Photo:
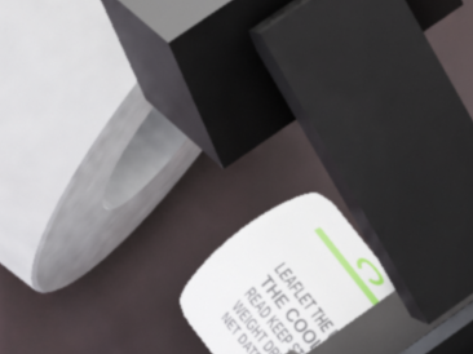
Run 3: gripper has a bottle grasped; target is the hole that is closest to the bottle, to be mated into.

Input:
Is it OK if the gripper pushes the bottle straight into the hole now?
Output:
Not yet. Swing the bottle's tail end 14° up in the image and 5° farther from the camera, pivoting on its leading end. Shift the bottle 9.5 mm up in the image. Then push it straight in.
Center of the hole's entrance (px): [171, 122]
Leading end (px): [248, 247]
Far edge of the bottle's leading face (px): [265, 261]
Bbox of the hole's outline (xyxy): [103, 34, 239, 209]
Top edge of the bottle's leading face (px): [318, 190]
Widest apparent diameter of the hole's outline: 217 px
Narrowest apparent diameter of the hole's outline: 46 px
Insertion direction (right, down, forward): [-0.78, -0.59, 0.20]
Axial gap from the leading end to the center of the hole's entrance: 24.5 mm
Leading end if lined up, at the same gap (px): [279, 203]
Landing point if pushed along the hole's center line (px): [141, 165]
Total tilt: 15°
